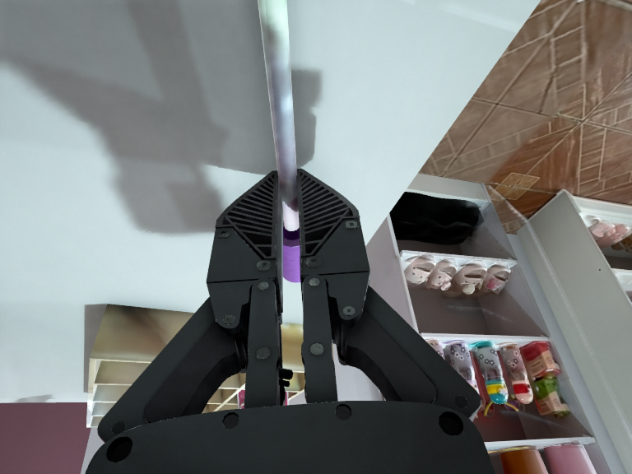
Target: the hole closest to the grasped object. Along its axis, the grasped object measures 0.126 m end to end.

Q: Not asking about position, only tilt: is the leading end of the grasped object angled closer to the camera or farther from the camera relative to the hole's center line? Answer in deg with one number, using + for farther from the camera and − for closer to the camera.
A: 0

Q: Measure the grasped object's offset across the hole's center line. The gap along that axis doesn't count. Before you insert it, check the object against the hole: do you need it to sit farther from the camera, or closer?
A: Closer

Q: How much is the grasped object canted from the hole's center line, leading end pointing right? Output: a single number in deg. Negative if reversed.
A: -1

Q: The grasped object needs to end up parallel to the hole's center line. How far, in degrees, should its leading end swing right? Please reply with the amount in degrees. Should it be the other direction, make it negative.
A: 1
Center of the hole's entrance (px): x=292, y=231
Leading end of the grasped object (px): x=292, y=226
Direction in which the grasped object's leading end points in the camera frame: [0.00, 0.57, 0.82]
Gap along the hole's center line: 0.8 mm
